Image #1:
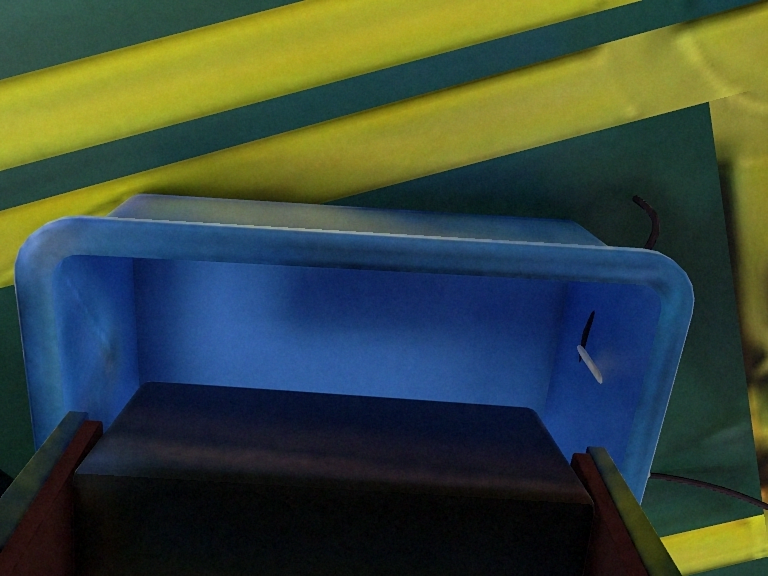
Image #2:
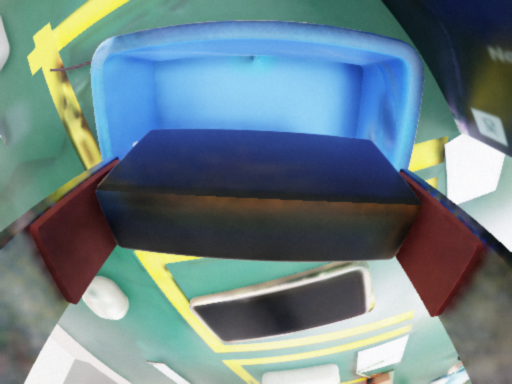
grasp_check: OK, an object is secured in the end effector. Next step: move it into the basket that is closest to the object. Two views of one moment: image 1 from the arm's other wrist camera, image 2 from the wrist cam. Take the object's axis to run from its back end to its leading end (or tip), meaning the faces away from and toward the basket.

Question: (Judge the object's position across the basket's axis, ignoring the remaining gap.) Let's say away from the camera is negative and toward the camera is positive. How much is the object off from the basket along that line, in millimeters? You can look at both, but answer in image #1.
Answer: +4.0 mm
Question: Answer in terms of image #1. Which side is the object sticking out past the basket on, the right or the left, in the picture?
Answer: left
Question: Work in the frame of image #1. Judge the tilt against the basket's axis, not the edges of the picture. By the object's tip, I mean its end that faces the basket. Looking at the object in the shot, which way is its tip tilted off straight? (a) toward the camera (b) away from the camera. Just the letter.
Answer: b
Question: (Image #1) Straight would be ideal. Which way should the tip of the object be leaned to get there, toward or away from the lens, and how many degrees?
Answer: Toward the lens, 9°
